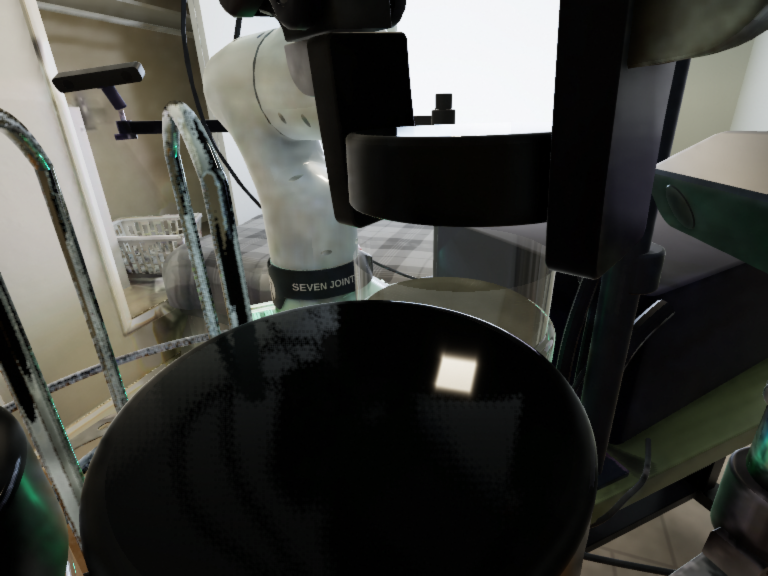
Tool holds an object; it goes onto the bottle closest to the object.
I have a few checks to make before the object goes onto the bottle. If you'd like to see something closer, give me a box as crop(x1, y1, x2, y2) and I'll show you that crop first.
crop(250, 50, 610, 410)
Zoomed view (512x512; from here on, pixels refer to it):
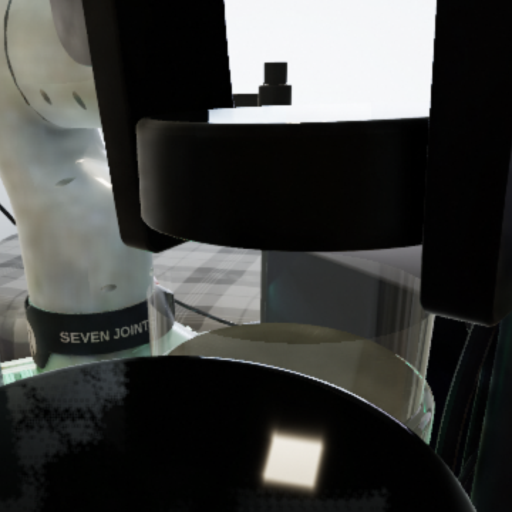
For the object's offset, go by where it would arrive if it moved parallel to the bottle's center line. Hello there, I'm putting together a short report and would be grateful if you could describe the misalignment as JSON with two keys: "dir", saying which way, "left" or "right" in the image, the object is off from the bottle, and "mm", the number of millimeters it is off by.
{"dir": "right", "mm": 3}
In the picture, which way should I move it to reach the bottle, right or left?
left
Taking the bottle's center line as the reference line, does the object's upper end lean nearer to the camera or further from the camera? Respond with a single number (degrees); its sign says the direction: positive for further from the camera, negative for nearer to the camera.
0
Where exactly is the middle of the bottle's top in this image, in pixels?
(282, 367)
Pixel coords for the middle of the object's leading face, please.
(308, 208)
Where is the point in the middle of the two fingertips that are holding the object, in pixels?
(307, 266)
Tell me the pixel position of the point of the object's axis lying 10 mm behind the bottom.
(311, 130)
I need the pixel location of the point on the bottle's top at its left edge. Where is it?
(161, 361)
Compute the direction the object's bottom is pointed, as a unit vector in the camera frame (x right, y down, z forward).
[0.04, 0.92, 0.40]
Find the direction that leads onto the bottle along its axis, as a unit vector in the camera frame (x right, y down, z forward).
[0.03, 0.92, 0.39]
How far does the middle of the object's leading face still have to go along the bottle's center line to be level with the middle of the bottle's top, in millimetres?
24 mm
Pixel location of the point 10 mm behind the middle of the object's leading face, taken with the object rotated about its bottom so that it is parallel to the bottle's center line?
(312, 130)
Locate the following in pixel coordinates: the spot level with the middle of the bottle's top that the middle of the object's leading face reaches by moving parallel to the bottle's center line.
(301, 368)
